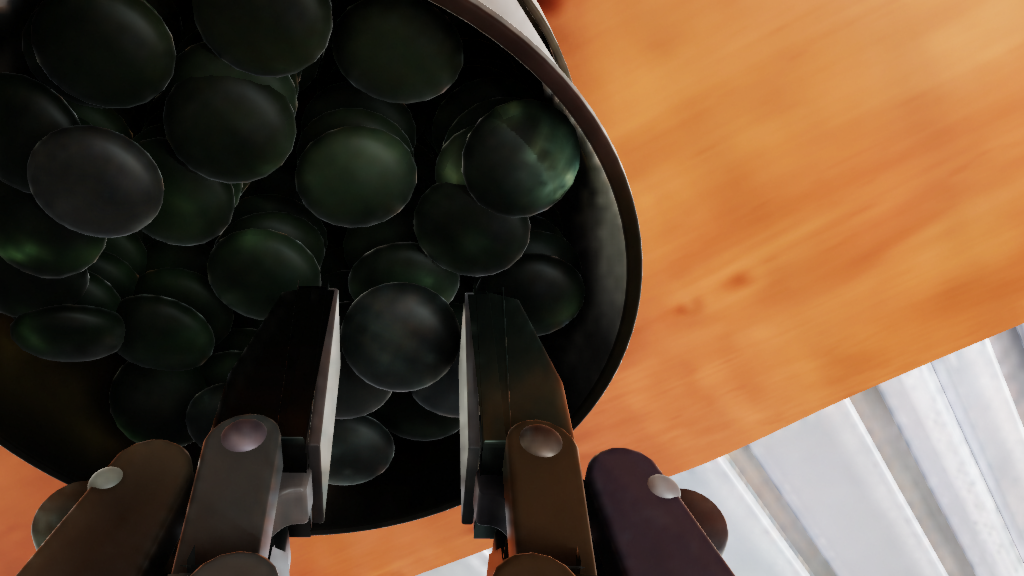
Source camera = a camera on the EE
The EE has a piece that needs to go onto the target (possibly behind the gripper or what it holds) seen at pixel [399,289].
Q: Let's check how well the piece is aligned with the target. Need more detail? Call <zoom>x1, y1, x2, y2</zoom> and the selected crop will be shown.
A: <zoom>310, 260, 490, 440</zoom>
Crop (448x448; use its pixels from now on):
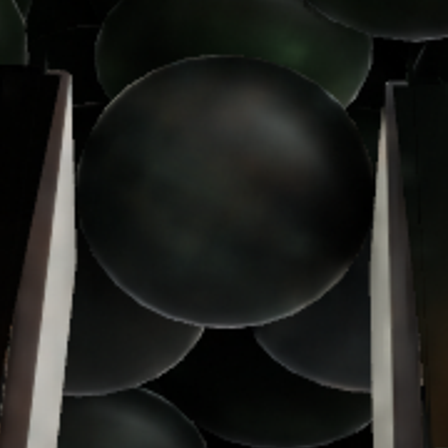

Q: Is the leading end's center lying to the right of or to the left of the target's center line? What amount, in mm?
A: right, 0.6 mm

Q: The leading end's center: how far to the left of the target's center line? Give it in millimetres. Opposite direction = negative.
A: -0.6

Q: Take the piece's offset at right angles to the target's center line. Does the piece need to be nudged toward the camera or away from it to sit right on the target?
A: Toward it

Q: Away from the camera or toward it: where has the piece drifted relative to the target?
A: Away from it

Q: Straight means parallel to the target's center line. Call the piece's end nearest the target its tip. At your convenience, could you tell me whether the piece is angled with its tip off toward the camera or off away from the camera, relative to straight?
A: Away

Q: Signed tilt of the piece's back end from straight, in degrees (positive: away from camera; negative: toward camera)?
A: -16°
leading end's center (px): (226, 182)
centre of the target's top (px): (222, 72)
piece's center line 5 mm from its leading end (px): (224, 213)
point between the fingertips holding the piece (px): (227, 135)
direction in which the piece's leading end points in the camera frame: [-0.07, -0.40, 0.91]
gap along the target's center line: 9.8 mm
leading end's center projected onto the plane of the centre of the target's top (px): (229, 93)
